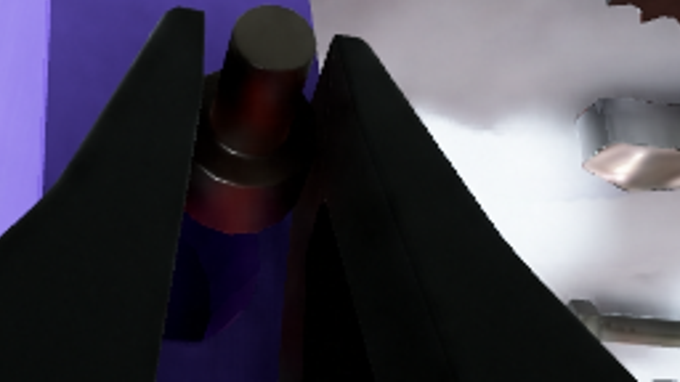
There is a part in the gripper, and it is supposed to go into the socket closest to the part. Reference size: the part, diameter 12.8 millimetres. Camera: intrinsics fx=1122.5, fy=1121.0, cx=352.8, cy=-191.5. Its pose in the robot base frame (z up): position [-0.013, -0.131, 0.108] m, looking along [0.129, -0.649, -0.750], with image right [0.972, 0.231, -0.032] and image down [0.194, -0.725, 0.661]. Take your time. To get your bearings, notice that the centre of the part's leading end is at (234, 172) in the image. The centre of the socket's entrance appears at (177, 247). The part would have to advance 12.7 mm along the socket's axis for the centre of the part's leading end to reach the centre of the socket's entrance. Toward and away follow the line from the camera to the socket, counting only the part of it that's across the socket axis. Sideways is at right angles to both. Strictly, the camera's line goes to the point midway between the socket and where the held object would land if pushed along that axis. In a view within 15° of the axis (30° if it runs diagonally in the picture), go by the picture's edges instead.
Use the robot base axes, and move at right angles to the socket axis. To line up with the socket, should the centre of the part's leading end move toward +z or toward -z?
+z
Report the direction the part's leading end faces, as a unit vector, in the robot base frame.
[0.00, -1.00, 0.06]
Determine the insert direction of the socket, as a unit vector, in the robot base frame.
[-0.27, -0.96, 0.00]
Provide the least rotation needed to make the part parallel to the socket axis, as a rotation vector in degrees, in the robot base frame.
[4, -1, -16]
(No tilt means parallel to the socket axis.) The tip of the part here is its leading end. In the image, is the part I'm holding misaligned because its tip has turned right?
Yes
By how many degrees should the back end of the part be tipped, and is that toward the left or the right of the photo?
15°, toward the right.
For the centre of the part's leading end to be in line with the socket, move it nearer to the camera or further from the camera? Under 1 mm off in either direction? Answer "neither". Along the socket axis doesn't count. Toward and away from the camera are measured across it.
Nearer
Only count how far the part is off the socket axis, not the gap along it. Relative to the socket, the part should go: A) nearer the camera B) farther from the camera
A
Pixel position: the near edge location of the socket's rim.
(117, 311)
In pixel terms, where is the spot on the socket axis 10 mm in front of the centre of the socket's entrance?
(220, 202)
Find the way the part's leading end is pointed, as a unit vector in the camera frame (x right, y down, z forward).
[-0.23, 0.77, 0.60]
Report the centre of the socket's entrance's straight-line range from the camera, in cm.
12.0 cm
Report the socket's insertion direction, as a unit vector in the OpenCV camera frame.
[-0.49, 0.64, 0.59]
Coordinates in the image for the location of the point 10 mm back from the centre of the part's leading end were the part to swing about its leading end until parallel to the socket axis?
(283, 120)
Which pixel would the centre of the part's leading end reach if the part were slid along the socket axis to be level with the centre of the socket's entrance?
(180, 230)
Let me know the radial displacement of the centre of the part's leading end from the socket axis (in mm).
1.8
